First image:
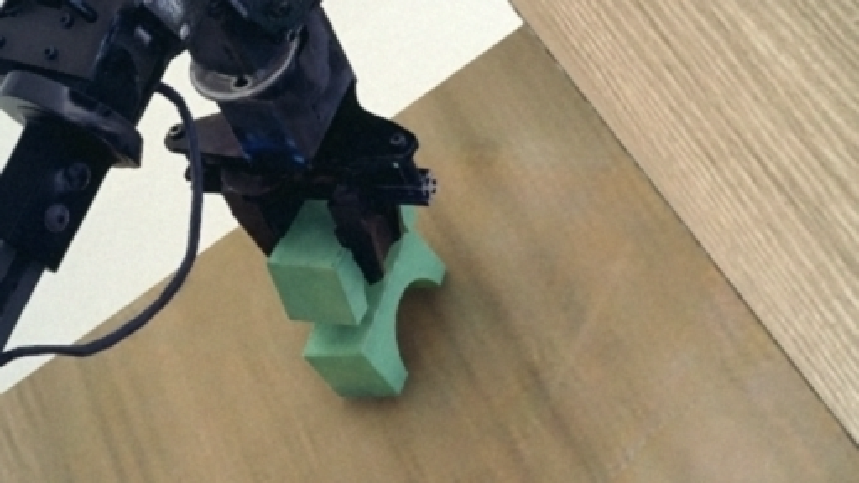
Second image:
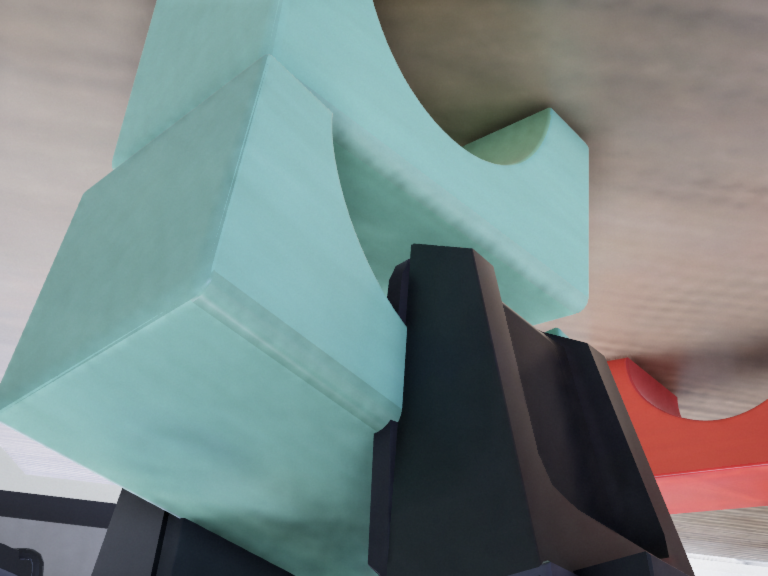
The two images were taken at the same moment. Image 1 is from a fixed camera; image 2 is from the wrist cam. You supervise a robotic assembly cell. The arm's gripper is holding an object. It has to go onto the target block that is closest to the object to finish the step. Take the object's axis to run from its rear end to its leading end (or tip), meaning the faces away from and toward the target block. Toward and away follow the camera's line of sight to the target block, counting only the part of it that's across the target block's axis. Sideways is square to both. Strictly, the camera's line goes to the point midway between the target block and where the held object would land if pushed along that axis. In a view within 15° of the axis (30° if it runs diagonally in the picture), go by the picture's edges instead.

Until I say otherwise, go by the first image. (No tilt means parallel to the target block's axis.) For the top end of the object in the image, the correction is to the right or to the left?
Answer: left
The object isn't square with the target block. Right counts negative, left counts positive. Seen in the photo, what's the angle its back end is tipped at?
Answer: -14.5°
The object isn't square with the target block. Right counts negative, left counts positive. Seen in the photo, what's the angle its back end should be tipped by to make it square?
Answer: 14.5°
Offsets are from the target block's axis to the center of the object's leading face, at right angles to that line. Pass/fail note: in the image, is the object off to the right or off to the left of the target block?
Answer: Off to the right
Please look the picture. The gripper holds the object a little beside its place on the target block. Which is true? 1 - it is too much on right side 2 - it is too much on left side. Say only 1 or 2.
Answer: 1
